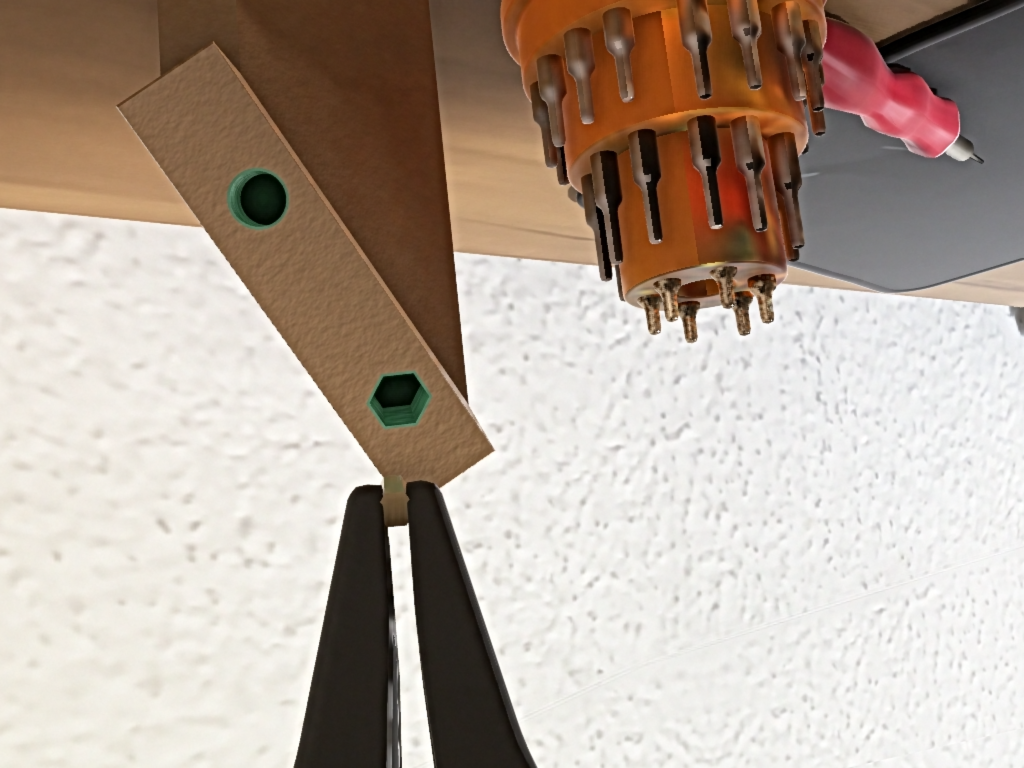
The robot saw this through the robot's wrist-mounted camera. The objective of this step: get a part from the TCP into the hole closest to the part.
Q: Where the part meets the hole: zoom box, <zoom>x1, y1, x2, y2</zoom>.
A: <zoom>250, 300, 550, 600</zoom>
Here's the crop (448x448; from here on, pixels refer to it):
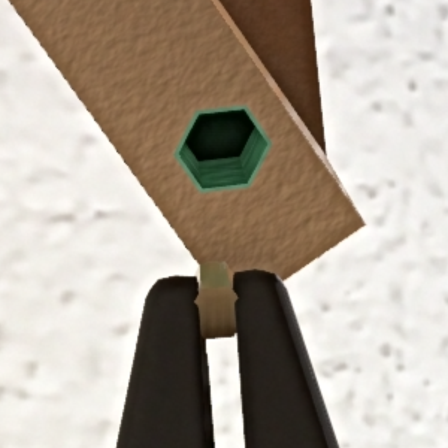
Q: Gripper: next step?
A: Tilt the part's back end 7° toward the bottom of the picture, pivoting on its leading end. Shift the part 1 mm right and 9 mm toward the top of the picture. Then slide it straight in.
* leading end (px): [212, 270]
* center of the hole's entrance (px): [223, 149]
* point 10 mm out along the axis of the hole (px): [228, 169]
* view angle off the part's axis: 6°
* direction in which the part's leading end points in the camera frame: [-0.12, -0.02, 0.99]
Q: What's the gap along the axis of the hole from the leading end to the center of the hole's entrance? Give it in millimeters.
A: Can't tell exactly from nearly end-on: about 0 to 11 mm. A side view would help.
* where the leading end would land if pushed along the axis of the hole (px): [209, 251]
